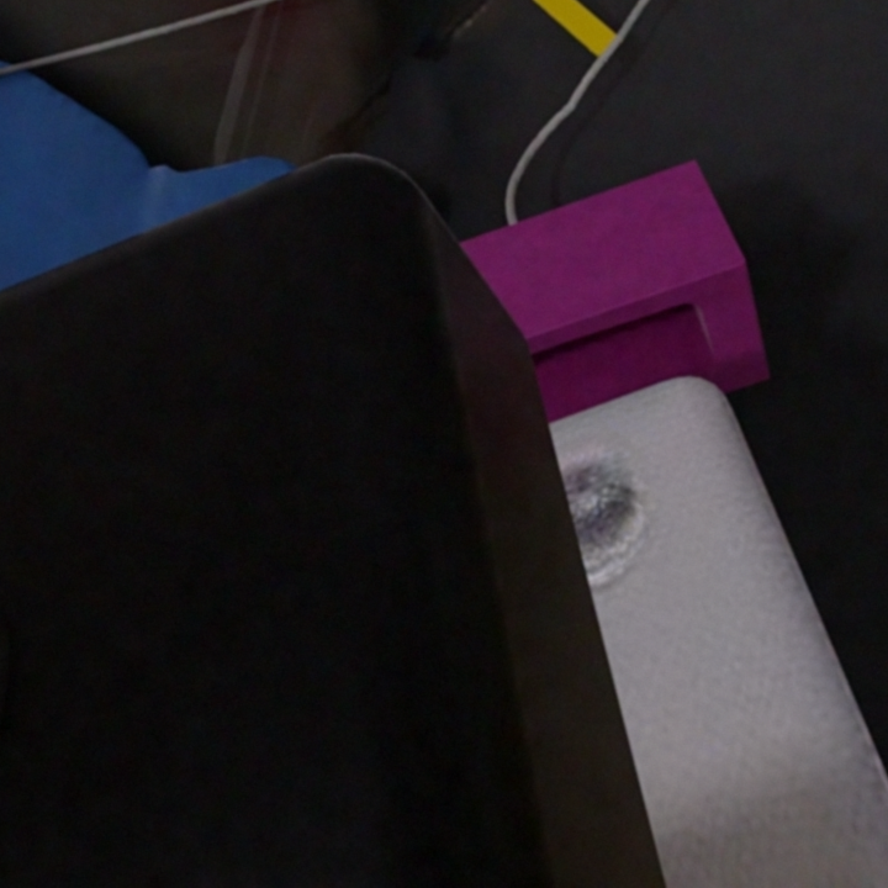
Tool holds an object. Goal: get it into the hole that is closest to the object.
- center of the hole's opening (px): (586, 373)
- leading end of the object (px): (589, 438)
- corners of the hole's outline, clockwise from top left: (446, 382), (697, 297), (717, 365), (486, 442)
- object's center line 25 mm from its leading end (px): (609, 523)
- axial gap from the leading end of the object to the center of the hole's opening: 33 mm
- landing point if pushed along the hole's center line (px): (566, 341)
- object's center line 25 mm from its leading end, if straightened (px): (609, 526)

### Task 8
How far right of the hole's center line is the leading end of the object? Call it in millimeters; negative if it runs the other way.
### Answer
-3

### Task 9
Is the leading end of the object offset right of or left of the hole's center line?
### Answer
left

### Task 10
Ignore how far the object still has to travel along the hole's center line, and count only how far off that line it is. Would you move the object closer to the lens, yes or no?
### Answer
No

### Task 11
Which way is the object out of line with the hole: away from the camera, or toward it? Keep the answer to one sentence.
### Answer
It is out of line toward the camera.

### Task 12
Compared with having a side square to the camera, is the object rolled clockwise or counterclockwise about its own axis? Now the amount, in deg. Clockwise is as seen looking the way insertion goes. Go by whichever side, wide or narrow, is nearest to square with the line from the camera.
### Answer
10 deg counterclockwise

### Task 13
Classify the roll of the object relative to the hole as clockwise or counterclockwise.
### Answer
counterclockwise

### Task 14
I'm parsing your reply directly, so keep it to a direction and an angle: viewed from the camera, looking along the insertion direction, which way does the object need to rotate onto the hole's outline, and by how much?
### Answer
clockwise 2°

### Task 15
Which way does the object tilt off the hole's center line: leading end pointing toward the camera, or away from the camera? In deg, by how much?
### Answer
4 deg away

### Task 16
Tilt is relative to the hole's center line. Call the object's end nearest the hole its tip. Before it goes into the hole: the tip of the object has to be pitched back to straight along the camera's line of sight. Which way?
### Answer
Toward the lens
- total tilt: 4 deg
